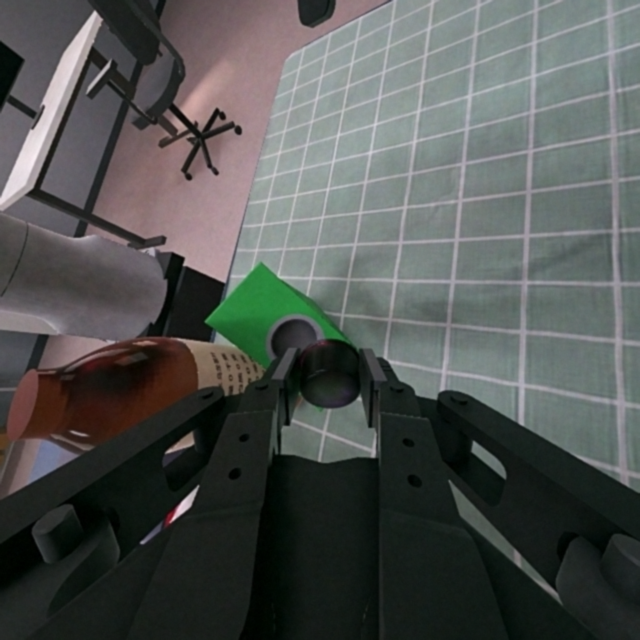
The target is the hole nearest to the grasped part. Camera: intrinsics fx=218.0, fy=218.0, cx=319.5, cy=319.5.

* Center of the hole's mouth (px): (296, 343)
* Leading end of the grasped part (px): (329, 360)
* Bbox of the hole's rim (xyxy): [270, 319, 320, 368]
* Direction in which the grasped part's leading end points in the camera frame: [0.03, -0.59, 0.81]
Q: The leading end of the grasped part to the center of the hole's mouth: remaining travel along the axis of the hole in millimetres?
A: Unclear when looking along the axis: probably 33 to 50 mm. A side view would settle it.
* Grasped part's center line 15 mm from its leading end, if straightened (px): (337, 368)
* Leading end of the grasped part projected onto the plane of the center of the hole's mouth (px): (316, 347)
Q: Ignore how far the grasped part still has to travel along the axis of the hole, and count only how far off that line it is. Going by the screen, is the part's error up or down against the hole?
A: The error is down on the screen.
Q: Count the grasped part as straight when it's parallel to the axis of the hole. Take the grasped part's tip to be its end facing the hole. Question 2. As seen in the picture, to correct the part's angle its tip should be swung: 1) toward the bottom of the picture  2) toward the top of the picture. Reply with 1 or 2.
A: 1
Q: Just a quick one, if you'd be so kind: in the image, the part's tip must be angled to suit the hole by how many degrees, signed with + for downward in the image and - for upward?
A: +32°
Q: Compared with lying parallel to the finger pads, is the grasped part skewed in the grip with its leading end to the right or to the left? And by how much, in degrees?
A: 1° left
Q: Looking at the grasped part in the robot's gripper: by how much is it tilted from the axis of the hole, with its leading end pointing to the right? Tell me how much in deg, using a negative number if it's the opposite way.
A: 13
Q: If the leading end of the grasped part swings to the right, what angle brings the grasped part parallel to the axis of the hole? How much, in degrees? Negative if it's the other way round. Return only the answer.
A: -13
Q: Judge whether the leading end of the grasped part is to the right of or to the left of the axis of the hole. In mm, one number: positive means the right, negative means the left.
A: 14
